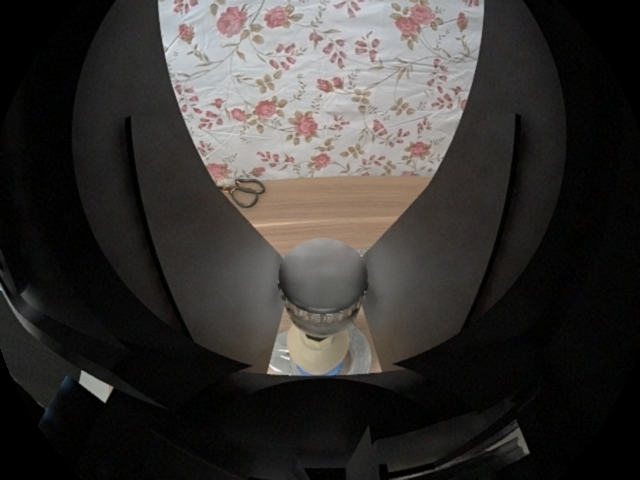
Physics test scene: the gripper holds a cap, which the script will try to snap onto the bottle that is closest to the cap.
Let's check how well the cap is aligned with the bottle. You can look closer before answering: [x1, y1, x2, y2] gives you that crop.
[250, 250, 410, 410]
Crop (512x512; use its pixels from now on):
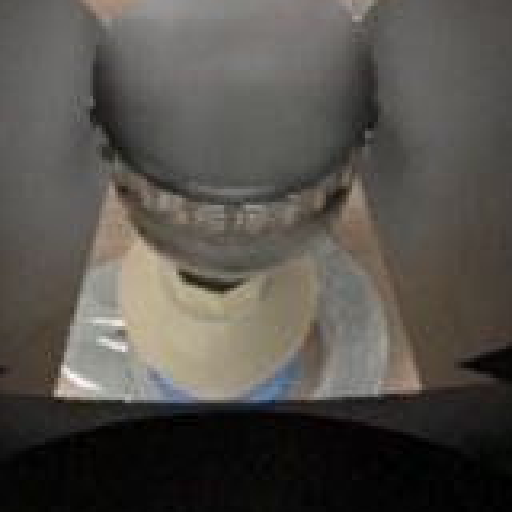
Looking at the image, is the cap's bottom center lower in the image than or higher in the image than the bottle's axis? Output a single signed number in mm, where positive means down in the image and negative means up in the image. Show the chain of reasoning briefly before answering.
Bottom at (233, 172), bottle at (218, 244)
Gap along the axis ≈ 75.7 mm
Pushed straight on, it lands at (231, 273)
Its miss has a component of 29.2 px down in the image
Scale that way ≈ 3.99 px/mm
Offset = 29.2 / 3.99 = 7.3 mm
Answer: 7.3
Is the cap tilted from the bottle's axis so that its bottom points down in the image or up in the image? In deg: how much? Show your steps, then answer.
Bottom at (233, 172)
20 mm back along its center line: (233, 106)
If it were straight, that would be at (234, 118)
The difference has a component of 12.7 px up in the image
At about 7.59 px/mm, that's 12.7 / 7.59 = 1.7 mm
Its top leans asin(1.7 / 20) = 5° that way, so its bottom points down in the image
Answer: 5° down
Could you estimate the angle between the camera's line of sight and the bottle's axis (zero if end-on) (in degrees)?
13
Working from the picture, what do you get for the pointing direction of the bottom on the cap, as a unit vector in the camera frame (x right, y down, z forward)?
[0.01, 0.64, 0.77]
